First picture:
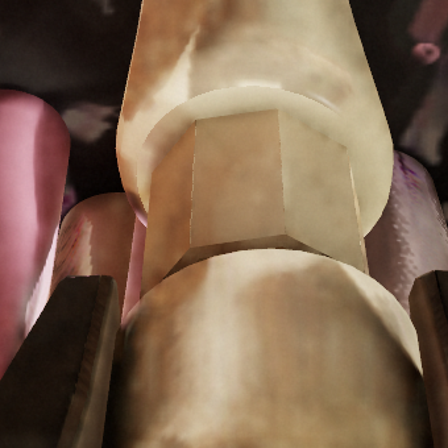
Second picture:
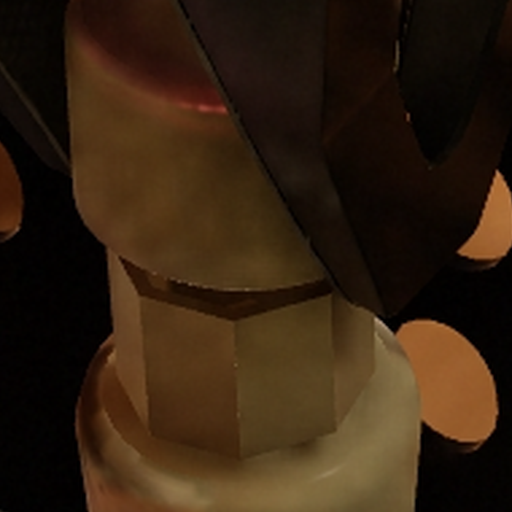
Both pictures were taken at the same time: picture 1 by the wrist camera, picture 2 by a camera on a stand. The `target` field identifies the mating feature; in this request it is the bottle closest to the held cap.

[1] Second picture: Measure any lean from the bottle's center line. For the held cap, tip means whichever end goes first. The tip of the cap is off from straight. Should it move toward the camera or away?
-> away

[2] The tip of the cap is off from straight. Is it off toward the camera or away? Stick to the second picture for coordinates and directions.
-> toward

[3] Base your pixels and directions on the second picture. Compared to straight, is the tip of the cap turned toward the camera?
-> Yes

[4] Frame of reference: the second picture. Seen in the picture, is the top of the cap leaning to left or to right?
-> right

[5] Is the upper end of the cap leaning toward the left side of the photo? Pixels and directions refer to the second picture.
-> No
